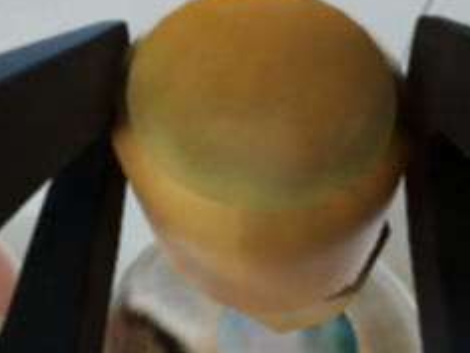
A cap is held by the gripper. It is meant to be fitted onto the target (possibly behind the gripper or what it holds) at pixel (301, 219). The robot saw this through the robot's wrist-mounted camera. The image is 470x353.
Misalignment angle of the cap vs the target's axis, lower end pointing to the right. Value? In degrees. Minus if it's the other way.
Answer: 1
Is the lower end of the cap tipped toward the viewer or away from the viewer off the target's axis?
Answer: toward
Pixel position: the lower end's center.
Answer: [264, 200]
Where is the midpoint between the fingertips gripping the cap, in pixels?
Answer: [267, 67]
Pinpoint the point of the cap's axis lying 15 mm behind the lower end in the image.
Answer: [270, 149]
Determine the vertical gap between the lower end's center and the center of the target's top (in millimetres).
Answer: 7.6
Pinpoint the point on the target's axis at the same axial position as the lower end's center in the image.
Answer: [306, 203]
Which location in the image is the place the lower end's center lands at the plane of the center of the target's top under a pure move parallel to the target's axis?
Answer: [262, 216]
